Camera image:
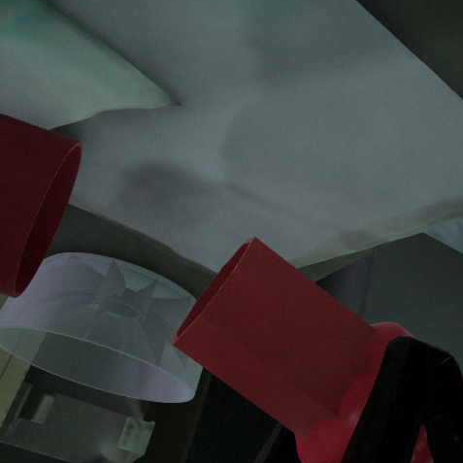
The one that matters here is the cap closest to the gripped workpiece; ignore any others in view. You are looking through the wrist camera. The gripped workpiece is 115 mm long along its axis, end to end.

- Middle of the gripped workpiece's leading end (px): [212, 288]
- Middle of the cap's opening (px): [50, 218]
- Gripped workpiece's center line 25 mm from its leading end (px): [306, 357]
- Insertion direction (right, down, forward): [-0.91, -0.34, -0.23]
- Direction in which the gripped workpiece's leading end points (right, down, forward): [-0.78, -0.62, -0.12]
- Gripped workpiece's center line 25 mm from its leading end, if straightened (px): [321, 322]
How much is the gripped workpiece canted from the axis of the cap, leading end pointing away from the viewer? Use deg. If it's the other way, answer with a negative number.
2.6
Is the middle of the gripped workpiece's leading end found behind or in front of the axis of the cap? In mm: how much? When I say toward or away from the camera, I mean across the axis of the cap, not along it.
5.7 mm in front
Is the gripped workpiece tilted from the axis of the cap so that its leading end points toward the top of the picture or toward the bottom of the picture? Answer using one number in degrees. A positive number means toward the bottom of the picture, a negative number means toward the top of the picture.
-18.6
